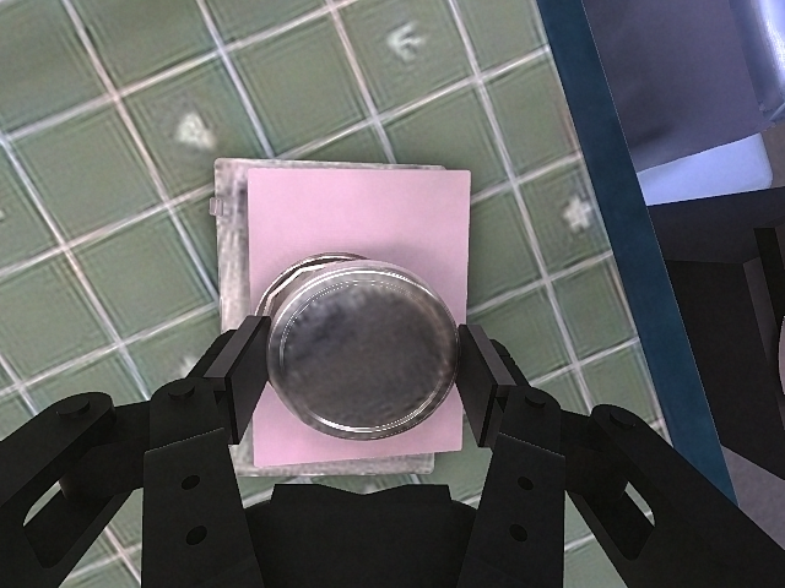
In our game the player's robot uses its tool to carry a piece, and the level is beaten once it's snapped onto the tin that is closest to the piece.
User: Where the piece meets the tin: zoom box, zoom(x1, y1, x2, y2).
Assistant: zoom(170, 130, 550, 510)
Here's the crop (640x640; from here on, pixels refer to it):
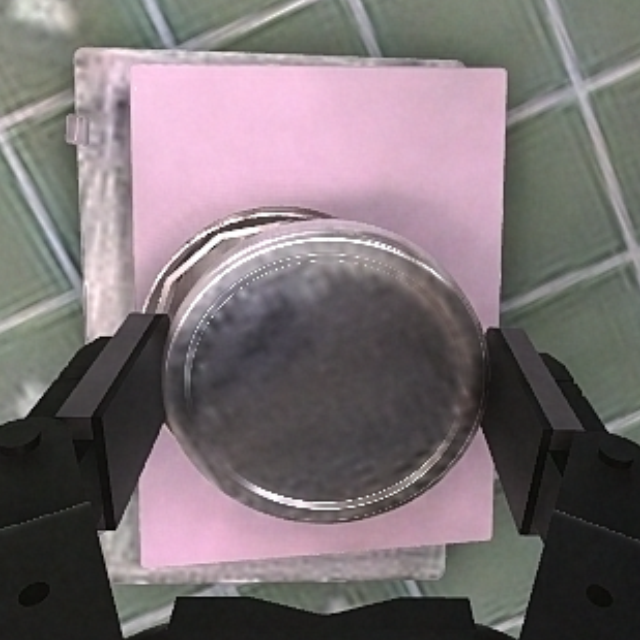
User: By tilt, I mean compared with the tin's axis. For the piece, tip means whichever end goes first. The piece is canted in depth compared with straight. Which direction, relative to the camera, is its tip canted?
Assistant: Toward the camera
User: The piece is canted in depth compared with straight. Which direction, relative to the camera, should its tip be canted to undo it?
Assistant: Away from the camera
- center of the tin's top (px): (280, 352)
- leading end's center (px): (328, 370)
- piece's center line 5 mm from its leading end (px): (328, 381)
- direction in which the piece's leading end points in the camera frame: [-0.06, -0.30, 0.95]
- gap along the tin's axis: 8.5 mm
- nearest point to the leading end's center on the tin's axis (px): (276, 363)
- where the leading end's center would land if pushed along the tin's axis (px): (329, 359)
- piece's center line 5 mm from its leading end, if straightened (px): (328, 377)
